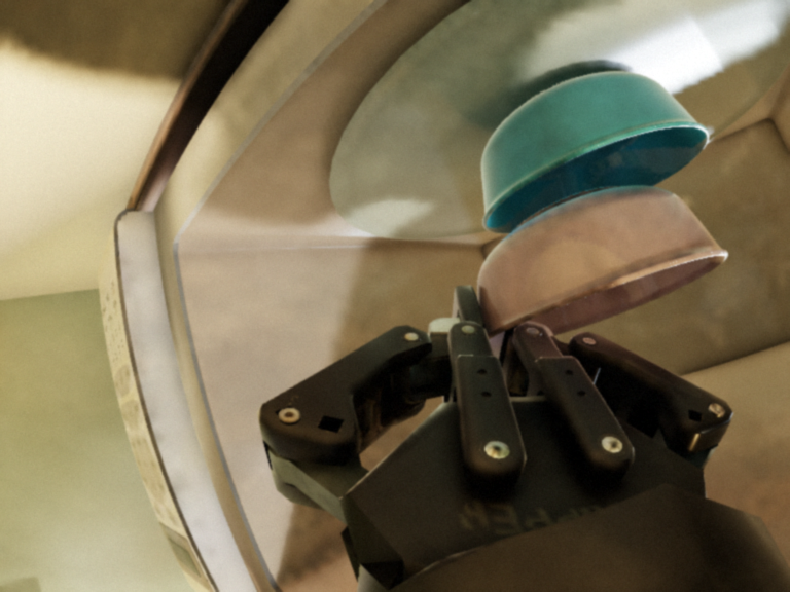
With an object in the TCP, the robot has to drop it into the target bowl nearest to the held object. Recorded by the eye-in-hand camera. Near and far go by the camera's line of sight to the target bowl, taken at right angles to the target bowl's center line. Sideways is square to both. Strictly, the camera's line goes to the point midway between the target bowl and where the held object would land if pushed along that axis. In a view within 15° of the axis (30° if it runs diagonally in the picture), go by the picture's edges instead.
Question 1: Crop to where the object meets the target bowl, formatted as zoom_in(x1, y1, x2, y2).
zoom_in(260, 0, 740, 480)
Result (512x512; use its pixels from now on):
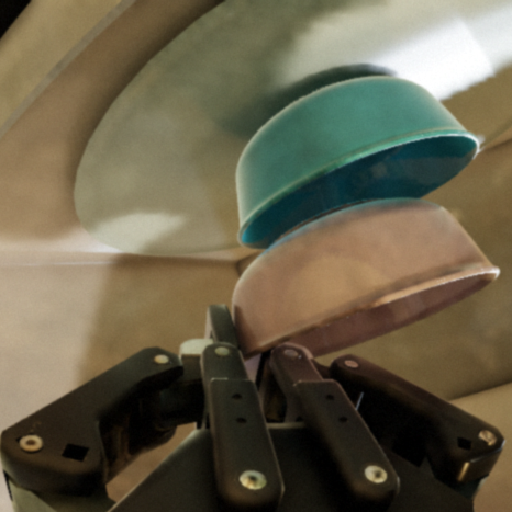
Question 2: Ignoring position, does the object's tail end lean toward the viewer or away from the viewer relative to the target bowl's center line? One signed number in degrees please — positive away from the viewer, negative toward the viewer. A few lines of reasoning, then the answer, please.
If it were straight, the object would be seen about 81° from end-on
It's seen about 72° from end-on
Its tail end leans 81 - 72 = 9° toward the viewer, so its leading end points away from the viewer
Answer: -9
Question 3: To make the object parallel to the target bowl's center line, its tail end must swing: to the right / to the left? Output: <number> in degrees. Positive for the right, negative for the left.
-1
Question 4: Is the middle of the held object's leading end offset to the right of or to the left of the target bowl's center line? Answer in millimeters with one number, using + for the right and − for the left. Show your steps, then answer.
Leading end at (333, 238), target bowl at (362, 199)
Gap along the axis ≈ 12.0 mm
Pushed straight in, it lands at (323, 212)
Its miss has a component of 40.5 px to the left
Scale that way ≈ 2.25 px/mm
Offset = 40.5 / 2.25 = 18.0 mm
Answer: -18.0
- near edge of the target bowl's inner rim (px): (353, 160)
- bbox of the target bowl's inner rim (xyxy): [242, 135, 474, 248]
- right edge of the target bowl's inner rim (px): (473, 155)
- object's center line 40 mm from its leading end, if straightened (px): (366, 329)
